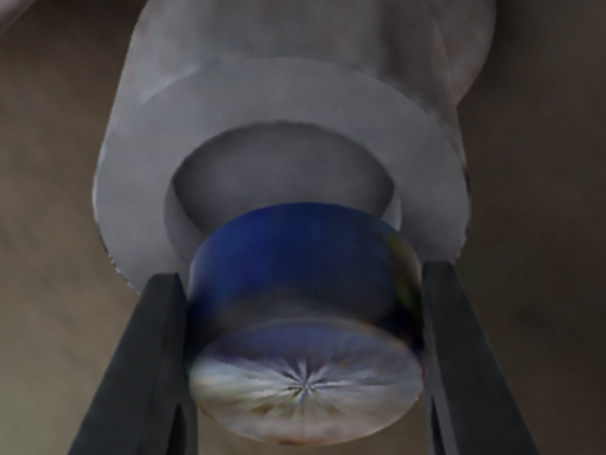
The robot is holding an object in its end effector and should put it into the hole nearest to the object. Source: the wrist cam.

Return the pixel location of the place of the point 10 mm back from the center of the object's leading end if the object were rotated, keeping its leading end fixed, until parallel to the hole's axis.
x=304, y=337
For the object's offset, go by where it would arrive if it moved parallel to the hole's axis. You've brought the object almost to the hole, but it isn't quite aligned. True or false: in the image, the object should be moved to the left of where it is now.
True
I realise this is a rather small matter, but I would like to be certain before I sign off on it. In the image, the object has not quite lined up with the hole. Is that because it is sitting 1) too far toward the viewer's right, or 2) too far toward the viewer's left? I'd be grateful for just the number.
1
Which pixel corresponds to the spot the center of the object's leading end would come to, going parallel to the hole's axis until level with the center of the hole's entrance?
x=305, y=250
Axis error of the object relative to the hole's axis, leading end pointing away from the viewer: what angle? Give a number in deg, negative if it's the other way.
-8
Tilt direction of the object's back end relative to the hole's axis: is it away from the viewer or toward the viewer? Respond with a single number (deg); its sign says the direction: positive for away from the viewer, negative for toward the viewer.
8
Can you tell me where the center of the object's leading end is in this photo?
x=305, y=282
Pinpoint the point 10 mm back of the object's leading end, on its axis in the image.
x=305, y=344
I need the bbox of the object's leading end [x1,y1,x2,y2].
[190, 202, 420, 349]
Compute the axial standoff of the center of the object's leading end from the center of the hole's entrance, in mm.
6 mm
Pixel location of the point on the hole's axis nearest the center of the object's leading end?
x=281, y=251
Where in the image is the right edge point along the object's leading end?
x=420, y=283
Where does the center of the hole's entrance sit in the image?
x=282, y=220
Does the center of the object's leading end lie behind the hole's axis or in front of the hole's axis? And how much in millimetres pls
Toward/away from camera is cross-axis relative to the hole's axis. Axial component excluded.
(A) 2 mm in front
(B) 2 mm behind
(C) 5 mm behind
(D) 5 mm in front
C
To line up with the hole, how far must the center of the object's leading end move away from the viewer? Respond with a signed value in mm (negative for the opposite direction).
-5
